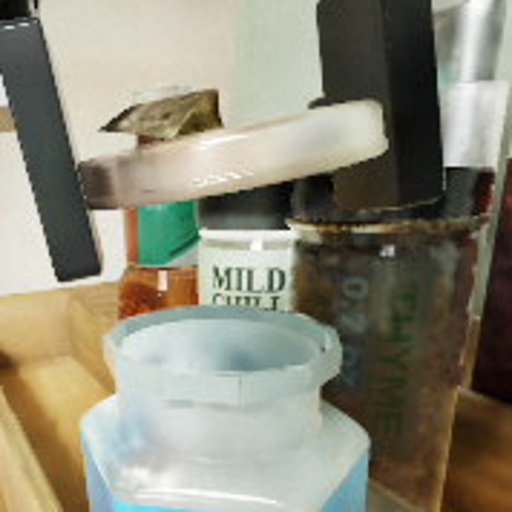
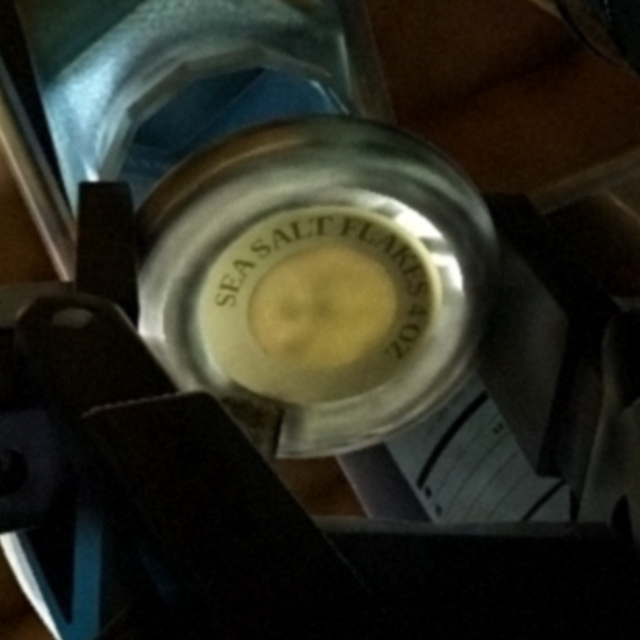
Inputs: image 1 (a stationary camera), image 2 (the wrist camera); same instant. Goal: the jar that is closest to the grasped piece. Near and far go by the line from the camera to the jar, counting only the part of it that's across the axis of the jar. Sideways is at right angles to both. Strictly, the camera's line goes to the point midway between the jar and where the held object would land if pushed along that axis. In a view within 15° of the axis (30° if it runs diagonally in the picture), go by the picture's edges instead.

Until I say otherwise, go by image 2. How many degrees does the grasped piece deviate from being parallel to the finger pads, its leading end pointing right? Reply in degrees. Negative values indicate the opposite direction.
-1
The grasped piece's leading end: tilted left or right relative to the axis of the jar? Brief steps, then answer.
Leading end at (303, 284)
10 mm back along its center line: (316, 328)
If it were straight, that would be at (329, 325)
The difference has a component of 12.4 px left
At about 8.07 px/mm, that's 12.4 / 8.07 = 1.5 mm
Its rear end leans asin(1.5 / 10) = 9° that way, so its leading end points right
So: right
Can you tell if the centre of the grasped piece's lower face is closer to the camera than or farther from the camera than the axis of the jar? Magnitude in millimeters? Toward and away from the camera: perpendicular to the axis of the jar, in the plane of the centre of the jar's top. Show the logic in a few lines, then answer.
Image 2: leading end at (303, 284), jar at (242, 190)
Image 1: leading end at (220, 179), jar at (217, 332)
Let g be the gap along the axis, d the offset away from image 2's camera, and s the offset to the right in image 2
s ≈ 0.3 mm
In image 2 it looks 14.7 mm out along the axis: 0.53 g + 0.85 d = 14.7
In image 1 it looks 26.1 mm out along the axis: 0.95 g - 0.21 d + 0.22 s = 26.1
Solving: g = 27.4 mm, d = 0.2 mm
So: farther, 0.2 mm
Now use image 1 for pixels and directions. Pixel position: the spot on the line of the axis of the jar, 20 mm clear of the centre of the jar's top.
(217, 223)
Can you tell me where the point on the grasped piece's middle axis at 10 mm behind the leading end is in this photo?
(212, 116)
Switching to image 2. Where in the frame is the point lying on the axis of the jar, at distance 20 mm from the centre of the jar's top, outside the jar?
(283, 255)
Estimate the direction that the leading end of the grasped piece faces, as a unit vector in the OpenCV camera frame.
[-0.02, -0.50, 0.87]
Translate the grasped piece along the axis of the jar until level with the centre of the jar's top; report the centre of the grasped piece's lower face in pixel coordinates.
(244, 191)
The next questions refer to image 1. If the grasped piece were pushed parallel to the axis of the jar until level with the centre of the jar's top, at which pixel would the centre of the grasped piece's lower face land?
(220, 332)
